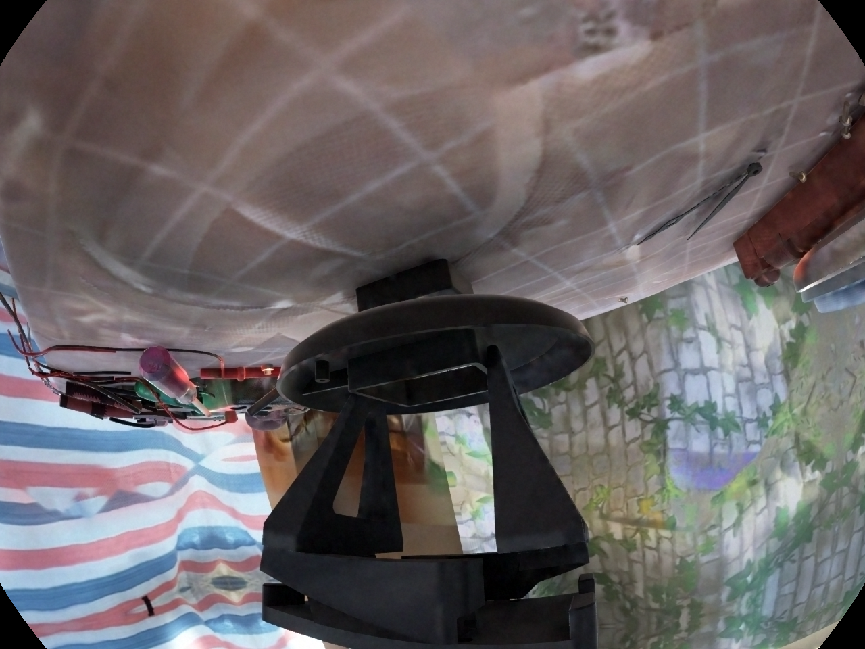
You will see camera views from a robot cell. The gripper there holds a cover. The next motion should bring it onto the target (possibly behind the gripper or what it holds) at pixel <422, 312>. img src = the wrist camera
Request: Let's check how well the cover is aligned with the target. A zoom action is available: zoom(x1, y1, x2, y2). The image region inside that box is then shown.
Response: zoom(150, 80, 640, 570)
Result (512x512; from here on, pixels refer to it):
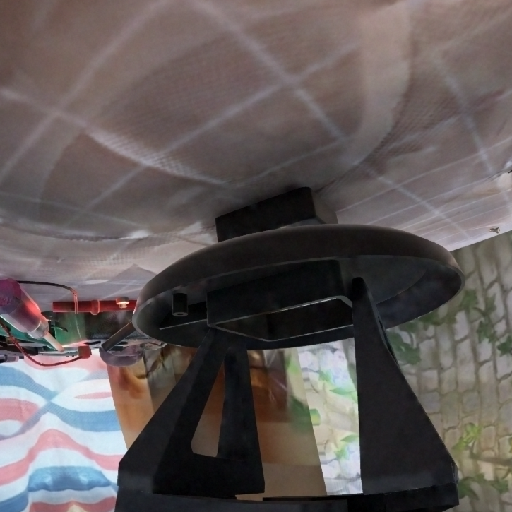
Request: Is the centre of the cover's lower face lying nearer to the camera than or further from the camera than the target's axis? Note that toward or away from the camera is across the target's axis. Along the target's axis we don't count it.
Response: Nearer
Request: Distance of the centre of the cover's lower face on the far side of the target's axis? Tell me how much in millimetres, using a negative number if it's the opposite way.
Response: -13
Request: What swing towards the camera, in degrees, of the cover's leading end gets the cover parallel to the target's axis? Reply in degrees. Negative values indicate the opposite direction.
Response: 9
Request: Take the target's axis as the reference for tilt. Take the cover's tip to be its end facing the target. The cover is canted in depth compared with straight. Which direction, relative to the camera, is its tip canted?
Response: Away from the camera
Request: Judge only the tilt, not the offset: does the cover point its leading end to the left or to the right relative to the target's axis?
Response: Right
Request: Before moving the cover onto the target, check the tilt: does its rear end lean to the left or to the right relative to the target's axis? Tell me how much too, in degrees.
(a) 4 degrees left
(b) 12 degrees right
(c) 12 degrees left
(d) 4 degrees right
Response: a
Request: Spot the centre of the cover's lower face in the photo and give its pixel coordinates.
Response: (292, 291)
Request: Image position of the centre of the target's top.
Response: (284, 243)
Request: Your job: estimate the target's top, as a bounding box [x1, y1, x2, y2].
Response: [214, 215, 344, 262]
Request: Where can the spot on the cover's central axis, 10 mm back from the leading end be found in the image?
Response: (294, 314)
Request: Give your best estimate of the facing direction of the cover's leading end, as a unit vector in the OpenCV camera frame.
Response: [-0.12, -0.91, 0.39]
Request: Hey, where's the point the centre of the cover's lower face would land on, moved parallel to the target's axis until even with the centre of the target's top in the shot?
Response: (281, 234)
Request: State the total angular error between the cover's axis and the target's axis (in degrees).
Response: 10 degrees
